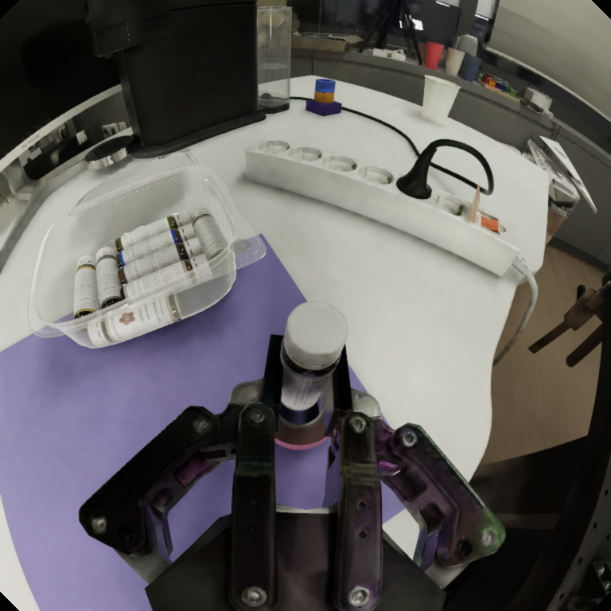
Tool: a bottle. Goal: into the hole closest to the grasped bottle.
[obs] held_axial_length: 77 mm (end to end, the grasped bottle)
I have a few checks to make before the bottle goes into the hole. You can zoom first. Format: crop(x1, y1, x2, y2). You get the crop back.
crop(210, 290, 360, 440)
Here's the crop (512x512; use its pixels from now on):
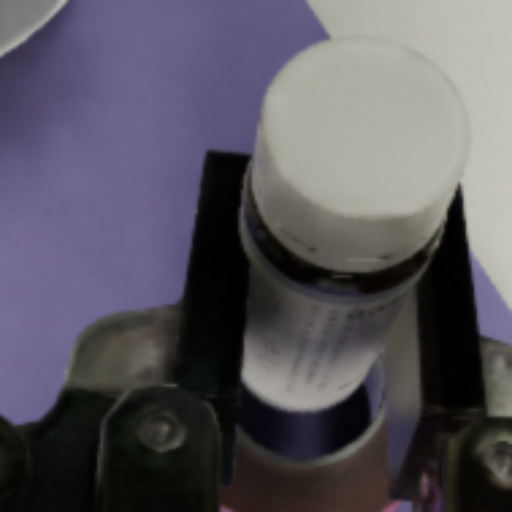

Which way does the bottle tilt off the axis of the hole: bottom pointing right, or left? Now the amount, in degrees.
4 degrees left

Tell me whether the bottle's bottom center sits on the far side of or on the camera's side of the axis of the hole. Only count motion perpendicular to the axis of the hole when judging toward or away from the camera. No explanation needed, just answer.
Far side

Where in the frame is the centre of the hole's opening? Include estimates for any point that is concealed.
(306, 381)

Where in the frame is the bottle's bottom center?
(299, 349)

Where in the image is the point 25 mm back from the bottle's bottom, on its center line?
(314, 299)

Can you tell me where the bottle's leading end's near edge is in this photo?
(292, 415)

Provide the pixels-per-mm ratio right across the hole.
6.0

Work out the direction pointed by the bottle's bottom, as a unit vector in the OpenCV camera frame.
[-0.11, 0.56, 0.82]

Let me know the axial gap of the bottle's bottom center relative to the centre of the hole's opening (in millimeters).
2.4

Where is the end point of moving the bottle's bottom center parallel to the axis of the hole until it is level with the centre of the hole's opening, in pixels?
(299, 353)

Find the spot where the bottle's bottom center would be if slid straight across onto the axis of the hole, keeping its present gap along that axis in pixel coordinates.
(306, 377)

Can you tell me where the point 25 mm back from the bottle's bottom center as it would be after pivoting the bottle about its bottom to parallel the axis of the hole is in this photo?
(304, 299)

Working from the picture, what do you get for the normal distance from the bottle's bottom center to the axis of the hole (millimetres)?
5.0
